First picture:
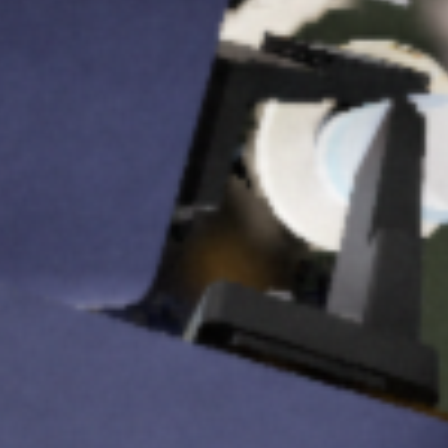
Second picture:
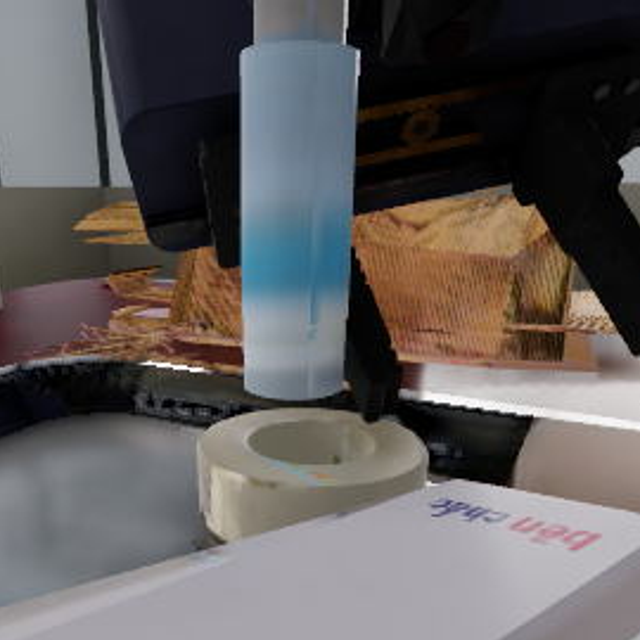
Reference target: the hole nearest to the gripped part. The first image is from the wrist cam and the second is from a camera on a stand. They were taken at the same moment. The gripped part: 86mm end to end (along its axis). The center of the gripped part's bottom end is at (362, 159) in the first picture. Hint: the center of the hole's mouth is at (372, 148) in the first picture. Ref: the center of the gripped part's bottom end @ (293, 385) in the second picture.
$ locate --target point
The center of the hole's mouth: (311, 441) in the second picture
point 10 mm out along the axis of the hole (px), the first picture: (381, 147)
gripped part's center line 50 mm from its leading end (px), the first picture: (417, 158)
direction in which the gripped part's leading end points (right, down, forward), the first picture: [-0.29, -0.01, 0.96]
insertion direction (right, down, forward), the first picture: [-0.29, -0.02, 0.96]
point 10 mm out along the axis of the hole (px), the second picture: (312, 396)
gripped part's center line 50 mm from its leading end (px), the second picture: (298, 130)
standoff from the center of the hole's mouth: 11.6 mm
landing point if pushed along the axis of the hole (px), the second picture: (292, 436)
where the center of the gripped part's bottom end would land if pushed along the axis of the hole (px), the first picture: (352, 158)

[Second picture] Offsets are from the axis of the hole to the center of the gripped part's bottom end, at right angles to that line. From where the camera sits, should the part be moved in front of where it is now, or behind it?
in front

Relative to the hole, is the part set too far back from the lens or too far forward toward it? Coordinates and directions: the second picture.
Too far back from the lens, 3.0 mm.

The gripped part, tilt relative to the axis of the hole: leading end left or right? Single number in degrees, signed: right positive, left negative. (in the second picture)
0

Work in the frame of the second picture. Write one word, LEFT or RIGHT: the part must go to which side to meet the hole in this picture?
RIGHT
